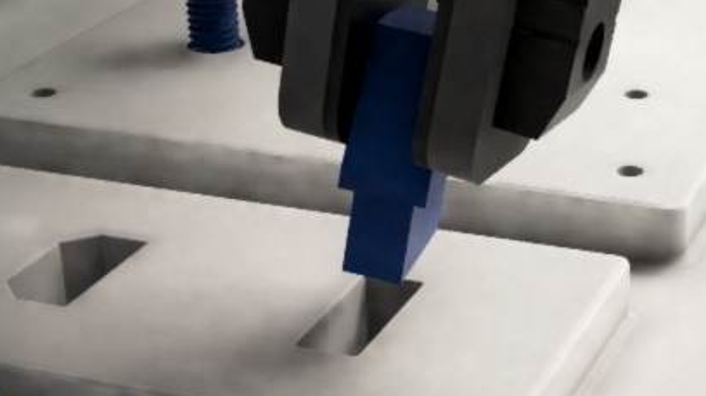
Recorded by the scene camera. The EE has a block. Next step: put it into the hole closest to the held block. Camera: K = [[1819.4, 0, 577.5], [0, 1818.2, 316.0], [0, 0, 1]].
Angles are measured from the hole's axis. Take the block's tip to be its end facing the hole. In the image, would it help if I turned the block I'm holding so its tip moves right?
Yes

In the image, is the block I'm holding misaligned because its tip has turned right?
No

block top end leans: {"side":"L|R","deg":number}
{"side":"R","deg":10}

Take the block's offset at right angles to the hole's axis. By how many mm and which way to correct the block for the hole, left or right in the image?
3.7 mm left

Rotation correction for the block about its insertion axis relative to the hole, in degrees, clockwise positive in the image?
+9

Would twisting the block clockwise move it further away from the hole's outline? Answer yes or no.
No

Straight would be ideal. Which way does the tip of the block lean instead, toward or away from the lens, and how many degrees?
Toward the lens, 2°

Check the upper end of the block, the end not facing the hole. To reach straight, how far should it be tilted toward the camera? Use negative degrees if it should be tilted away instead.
2°

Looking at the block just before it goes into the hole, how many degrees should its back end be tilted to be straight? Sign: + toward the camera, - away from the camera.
+2°

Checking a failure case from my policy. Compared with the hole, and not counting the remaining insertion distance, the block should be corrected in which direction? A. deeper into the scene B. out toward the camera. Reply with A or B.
A

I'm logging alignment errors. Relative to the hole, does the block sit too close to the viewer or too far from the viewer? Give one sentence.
It sits too close to the viewer.

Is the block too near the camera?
Yes
